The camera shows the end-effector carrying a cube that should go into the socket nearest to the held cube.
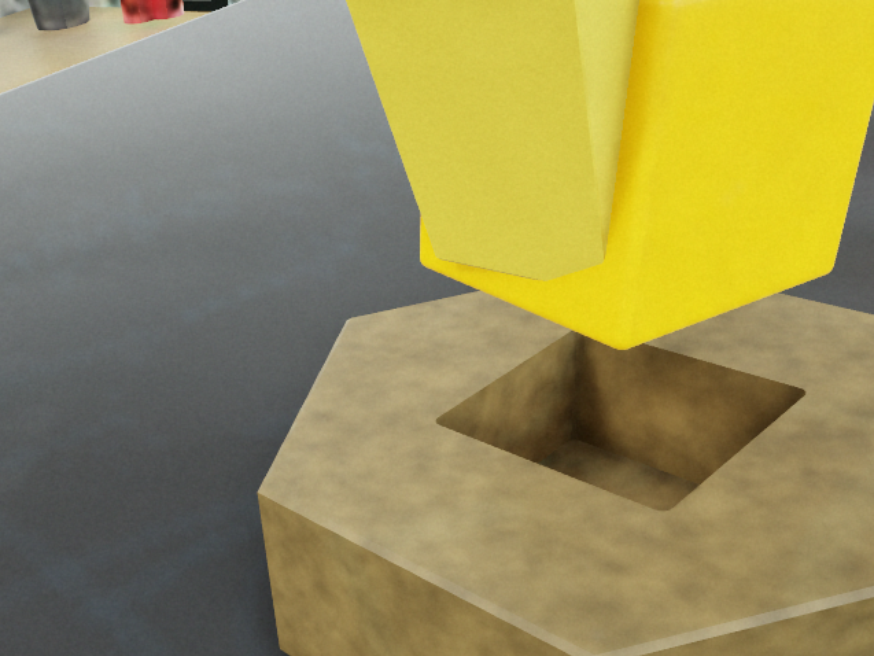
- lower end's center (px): (615, 271)
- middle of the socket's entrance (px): (616, 406)
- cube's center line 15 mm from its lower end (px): (634, 124)
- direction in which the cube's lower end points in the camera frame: [0.08, 0.83, 0.56]
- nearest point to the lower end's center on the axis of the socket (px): (630, 257)

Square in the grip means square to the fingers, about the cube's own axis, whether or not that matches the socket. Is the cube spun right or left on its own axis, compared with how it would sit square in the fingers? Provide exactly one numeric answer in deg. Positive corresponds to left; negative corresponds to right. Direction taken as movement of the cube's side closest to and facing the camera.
11

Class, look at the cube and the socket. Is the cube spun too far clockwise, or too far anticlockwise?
clockwise

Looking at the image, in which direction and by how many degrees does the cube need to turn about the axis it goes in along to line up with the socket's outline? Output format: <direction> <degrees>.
counterclockwise 11

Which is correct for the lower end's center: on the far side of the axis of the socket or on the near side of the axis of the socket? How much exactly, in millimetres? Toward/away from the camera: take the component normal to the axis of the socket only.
3.6 mm to the near side

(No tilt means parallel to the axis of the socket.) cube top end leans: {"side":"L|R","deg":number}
{"side":"R","deg":2}

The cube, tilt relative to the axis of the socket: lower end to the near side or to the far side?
near side

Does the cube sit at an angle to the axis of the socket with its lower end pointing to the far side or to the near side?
near side
